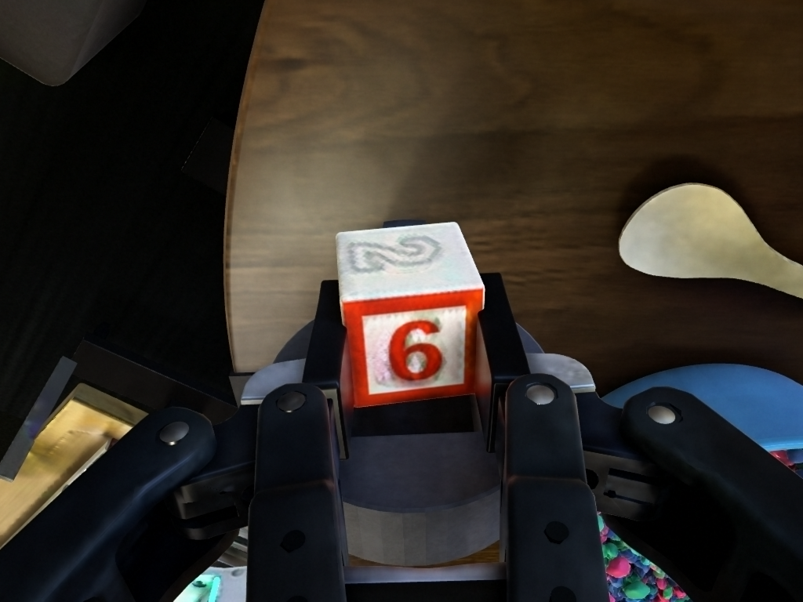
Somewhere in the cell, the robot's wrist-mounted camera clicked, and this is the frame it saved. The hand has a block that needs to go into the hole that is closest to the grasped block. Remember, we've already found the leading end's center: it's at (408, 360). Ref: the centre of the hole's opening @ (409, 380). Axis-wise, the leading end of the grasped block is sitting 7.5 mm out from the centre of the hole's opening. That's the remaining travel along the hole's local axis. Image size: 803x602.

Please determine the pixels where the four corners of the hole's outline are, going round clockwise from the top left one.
(347, 336), (469, 332), (483, 433), (339, 437)
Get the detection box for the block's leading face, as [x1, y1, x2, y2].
[346, 319, 481, 410]
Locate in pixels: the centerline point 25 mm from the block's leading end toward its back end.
(406, 274)
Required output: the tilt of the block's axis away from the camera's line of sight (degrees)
51°
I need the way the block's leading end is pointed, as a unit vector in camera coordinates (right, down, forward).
[0.03, 0.83, 0.56]
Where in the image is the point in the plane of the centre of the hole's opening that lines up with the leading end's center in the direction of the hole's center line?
(409, 381)
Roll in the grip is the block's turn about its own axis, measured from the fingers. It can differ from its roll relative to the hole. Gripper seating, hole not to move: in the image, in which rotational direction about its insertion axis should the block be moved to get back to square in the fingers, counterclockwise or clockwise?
Clockwise
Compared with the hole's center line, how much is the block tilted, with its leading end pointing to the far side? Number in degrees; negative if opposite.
-6
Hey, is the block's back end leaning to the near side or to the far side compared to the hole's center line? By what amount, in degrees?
Far side, 6°
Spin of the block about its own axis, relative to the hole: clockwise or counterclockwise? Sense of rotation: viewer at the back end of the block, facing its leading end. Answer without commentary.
Counterclockwise
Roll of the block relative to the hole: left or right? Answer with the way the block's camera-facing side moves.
Right
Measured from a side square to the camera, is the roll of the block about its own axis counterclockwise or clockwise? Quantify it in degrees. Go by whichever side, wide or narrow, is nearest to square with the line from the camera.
Counterclockwise, 6°
